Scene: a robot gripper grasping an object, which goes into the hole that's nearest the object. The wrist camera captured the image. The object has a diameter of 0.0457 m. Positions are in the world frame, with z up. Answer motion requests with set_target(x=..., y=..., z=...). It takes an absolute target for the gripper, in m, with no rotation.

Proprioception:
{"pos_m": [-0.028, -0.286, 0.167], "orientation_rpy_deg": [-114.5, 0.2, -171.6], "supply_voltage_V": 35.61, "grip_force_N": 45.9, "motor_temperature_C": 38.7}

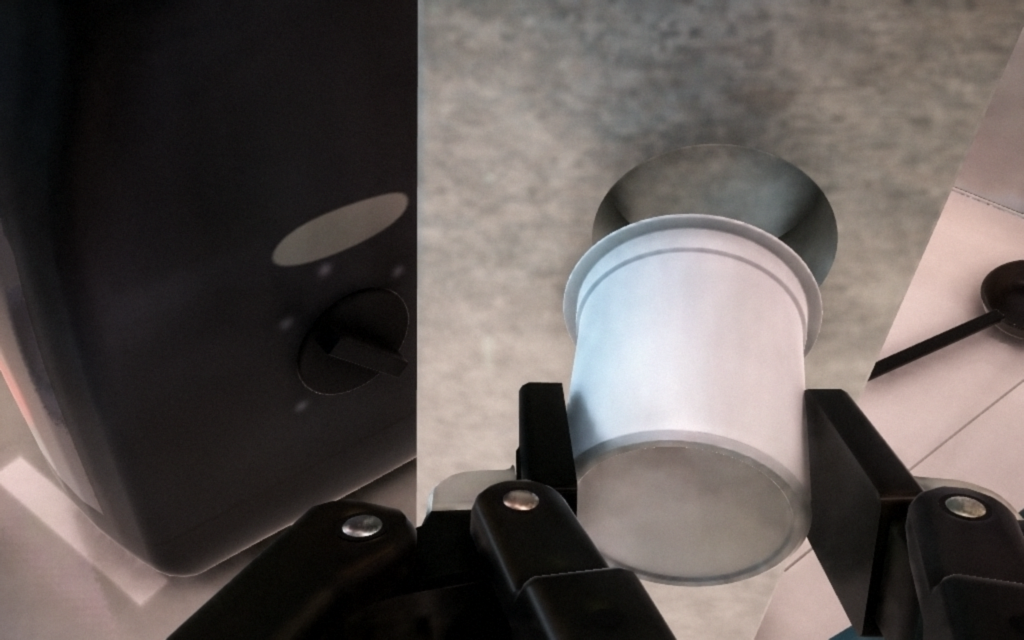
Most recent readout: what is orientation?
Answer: [-114.5, 0.2, -171.6]
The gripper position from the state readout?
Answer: [-0.028, -0.286, 0.167]
